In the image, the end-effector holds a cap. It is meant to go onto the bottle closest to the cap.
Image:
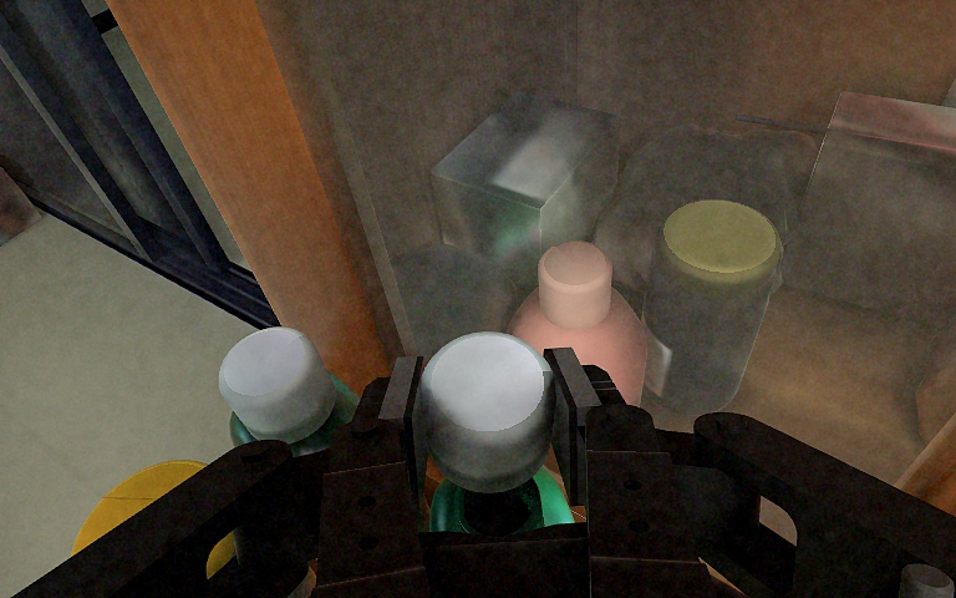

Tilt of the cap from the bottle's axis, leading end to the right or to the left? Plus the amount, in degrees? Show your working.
Leading end at (488, 433)
20 mm back along its center line: (487, 390)
If it were straight, that would be at (480, 388)
The difference has a component of 7.2 px to the right
At about 4.42 px/mm, that's 7.2 / 4.42 = 1.6 mm
Its rear end leans asin(1.6 / 20) = 5° that way, so its leading end points to the left
Answer: left, 5°
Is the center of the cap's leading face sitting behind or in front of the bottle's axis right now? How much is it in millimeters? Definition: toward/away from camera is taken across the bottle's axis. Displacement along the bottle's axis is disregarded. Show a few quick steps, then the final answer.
Leading end at (488, 433), bottle at (496, 501)
Gap along the axis ≈ 12.5 mm
Pushed straight on, it lands at (493, 457)
Its miss has a component of 43.7 px away from the viewer
Scale that way ≈ 3.61 px/mm
Offset = 43.7 / 3.61 = 12.1 mm
Answer: behind, 12.1 mm
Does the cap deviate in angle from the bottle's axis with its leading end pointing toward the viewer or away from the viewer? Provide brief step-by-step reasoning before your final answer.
If it were straight, the cap would be seen about 30° from end-on
It's seen about 28° from end-on
Its rear end leans 30 - 28 = 2° toward the viewer, so its leading end points away from the viewer
Answer: away
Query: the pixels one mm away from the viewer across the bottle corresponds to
3.8
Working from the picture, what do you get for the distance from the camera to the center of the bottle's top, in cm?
16.6 cm
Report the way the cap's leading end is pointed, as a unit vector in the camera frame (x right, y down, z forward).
[0.03, 0.65, 0.76]
